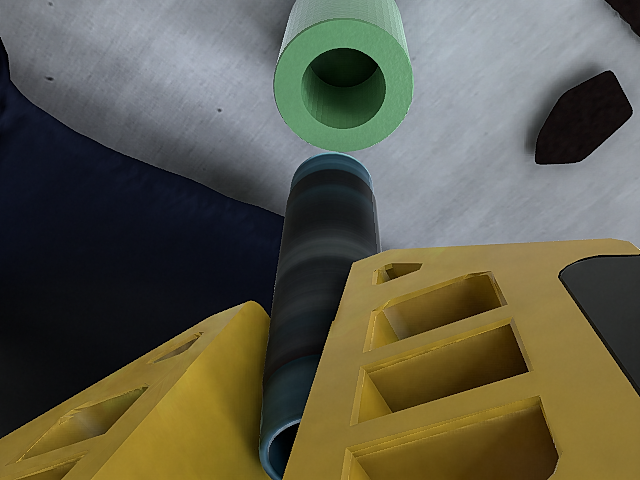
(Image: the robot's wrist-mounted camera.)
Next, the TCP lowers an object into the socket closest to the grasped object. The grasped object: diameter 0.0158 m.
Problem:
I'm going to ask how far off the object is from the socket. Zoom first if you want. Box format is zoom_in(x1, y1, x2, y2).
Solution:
zoom_in(100, 0, 490, 390)
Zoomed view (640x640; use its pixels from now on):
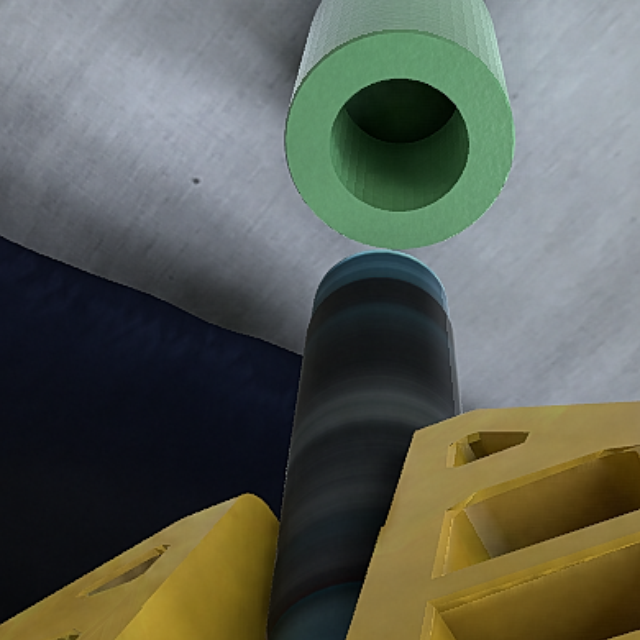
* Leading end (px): (380, 309)
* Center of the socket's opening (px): (399, 147)
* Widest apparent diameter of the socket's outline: 140 px
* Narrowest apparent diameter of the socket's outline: 133 px
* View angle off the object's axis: 30°
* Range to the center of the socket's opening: 14.4 cm
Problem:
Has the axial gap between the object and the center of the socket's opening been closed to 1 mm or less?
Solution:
No
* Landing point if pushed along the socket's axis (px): (386, 191)
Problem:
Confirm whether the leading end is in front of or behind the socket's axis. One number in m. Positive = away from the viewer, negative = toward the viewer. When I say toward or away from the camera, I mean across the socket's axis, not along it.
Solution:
0.0063
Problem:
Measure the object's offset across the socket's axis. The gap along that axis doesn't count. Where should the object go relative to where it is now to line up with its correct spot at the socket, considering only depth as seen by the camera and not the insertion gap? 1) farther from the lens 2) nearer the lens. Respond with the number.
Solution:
2
